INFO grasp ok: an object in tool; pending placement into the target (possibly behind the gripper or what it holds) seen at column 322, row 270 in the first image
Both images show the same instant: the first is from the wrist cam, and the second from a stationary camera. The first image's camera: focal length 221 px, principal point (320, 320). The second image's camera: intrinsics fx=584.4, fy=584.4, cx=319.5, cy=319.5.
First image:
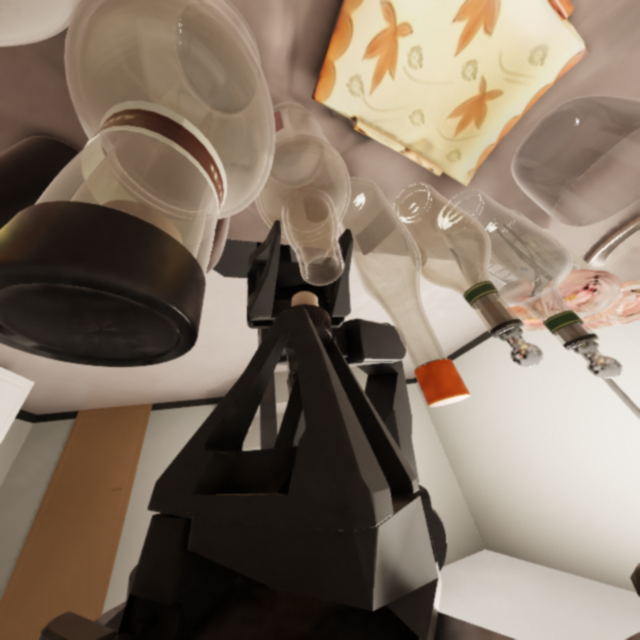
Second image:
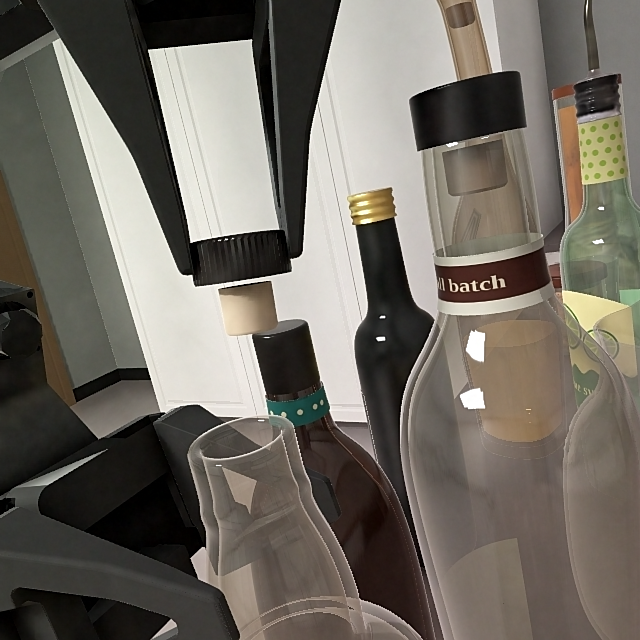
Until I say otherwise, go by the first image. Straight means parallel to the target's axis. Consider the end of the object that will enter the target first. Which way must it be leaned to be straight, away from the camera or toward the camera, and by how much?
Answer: Toward the camera, 2°
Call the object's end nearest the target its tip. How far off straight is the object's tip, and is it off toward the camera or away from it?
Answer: 2°, away from the camera
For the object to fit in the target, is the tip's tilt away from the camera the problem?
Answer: Yes
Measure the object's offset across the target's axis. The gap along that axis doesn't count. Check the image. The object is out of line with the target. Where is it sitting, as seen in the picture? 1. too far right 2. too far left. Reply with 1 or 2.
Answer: 2
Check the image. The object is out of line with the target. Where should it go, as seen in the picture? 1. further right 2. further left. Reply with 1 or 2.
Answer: 1
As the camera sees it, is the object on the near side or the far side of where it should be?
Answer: the near side
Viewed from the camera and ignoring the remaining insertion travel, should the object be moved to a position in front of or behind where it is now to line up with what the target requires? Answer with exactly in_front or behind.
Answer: behind
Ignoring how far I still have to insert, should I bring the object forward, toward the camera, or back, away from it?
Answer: I should bring it back.
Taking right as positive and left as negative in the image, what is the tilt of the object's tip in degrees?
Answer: 7°
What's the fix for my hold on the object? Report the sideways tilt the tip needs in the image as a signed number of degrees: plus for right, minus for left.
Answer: -7°
